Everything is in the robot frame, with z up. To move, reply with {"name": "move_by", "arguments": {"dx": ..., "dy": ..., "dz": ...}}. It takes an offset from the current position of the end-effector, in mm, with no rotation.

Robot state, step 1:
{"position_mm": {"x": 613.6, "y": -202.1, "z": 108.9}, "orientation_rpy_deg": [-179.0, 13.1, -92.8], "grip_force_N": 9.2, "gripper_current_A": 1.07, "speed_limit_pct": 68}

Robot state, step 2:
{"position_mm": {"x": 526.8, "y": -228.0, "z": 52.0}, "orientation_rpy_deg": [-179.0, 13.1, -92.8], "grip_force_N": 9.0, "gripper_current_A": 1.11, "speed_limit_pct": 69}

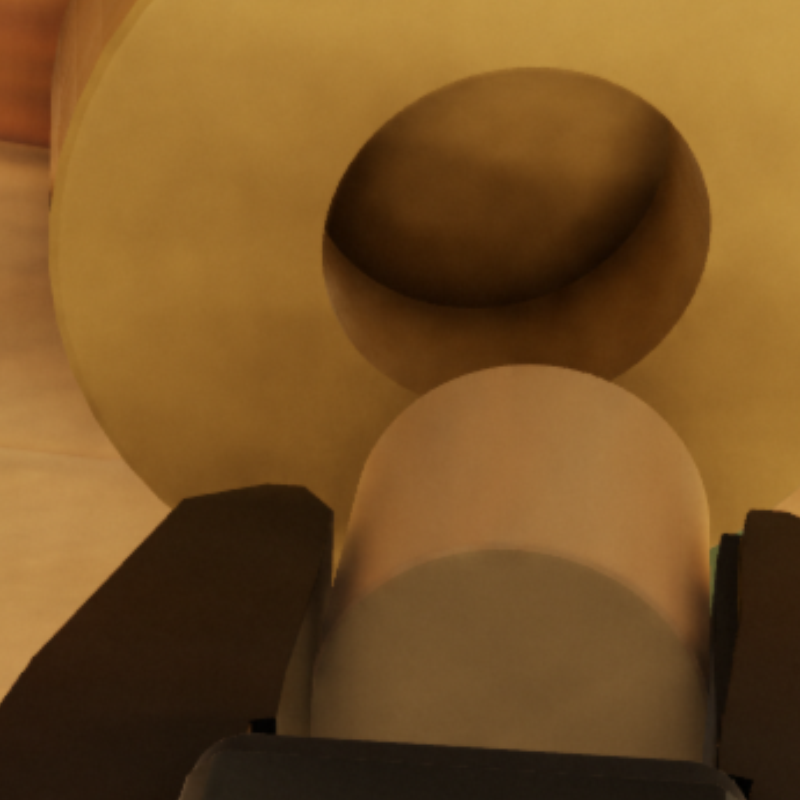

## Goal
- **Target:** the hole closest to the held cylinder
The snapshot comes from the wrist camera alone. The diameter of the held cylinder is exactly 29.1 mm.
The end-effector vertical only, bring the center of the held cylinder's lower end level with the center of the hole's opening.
{"name": "move_by", "arguments": {"dx": 0.0, "dy": 0.0, "dz": -16.2}}
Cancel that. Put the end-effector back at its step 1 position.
{"name": "move_by", "arguments": {"dx": 86.8, "dy": 25.9, "dz": 56.9}}
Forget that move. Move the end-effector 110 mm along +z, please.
{"name": "move_by", "arguments": {"dx": 0.0, "dy": 0.0, "dz": 110.0}}
